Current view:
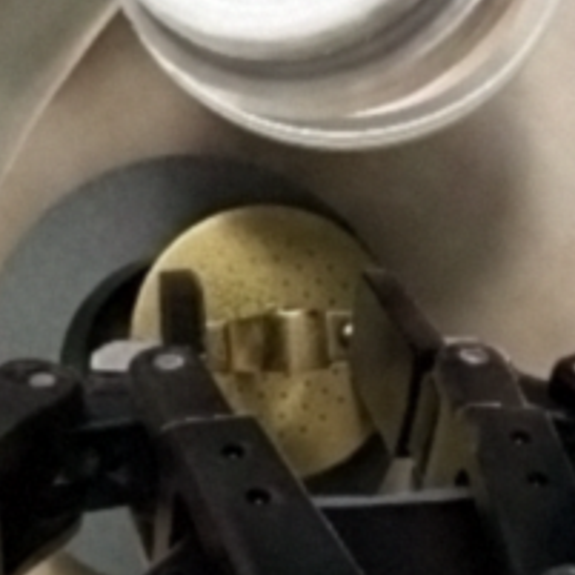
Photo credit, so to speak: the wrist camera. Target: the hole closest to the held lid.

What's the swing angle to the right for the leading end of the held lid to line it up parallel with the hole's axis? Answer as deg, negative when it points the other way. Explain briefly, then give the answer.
Leading end at (269, 344)
30 mm back along its center line: (301, 329)
If it were straight, that would be at (243, 355)
The difference has a component of 56.1 px to the right
At about 5.64 px/mm, that's 56.1 / 5.64 = 9.9 mm
Its rear end leans asin(9.9 / 30) = 19° that way, so its leading end points to the left
Answer: 19
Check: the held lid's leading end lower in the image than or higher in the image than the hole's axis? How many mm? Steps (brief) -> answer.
Leading end at (269, 344), hole at (176, 380)
Gap along the axis ≈ 16.1 mm
Pushed straight in, it lands at (279, 339)
Its miss has a component of 41.0 px toward the top of the picture
Scale that way ≈ 4.29 px/mm
Offset = 41.0 / 4.29 = 9.6 mm
Answer: 9.6 mm higher
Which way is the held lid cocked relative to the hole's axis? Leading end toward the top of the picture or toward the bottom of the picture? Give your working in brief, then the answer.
Leading end at (269, 344)
30 mm back along its center line: (301, 329)
If it were straight, that would be at (243, 355)
The difference has a component of 24.4 px toward the top of the picture
At about 5.69 px/mm, that's 24.4 / 5.69 = 4.3 mm
Its rear end leans asin(4.3 / 30) = 8° that way, so its leading end points toward the bottom of the picture
Answer: down
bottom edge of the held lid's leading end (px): (271, 484)
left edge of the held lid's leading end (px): (128, 339)
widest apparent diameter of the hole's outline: 252 px
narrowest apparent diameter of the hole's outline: 241 px
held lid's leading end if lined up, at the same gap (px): (157, 388)
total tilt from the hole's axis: 21°
